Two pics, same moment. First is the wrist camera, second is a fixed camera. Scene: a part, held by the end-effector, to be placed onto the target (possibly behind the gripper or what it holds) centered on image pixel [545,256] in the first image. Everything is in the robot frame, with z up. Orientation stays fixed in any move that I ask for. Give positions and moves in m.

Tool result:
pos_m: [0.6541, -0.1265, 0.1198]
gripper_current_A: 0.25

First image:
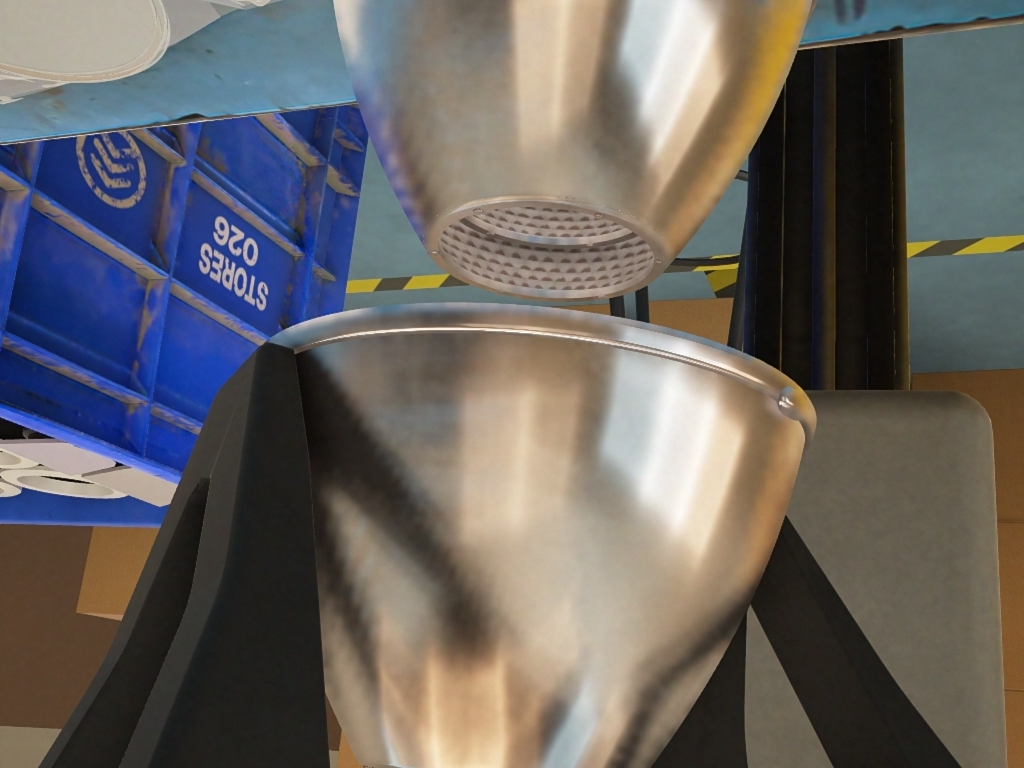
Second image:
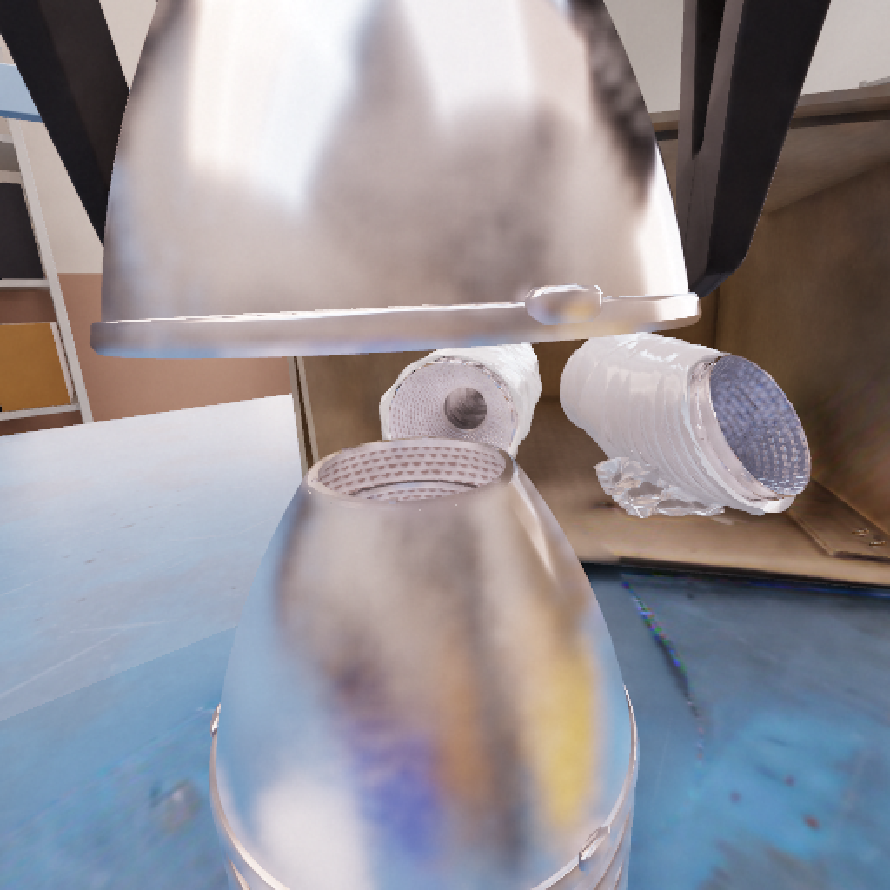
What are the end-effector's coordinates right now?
[0.6541, -0.1265, 0.1198]
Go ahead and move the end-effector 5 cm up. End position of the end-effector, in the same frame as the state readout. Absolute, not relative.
[0.6541, -0.1265, 0.1698]
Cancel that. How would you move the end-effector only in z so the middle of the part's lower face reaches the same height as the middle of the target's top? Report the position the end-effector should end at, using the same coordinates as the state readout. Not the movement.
[0.6541, -0.1265, 0.0994]
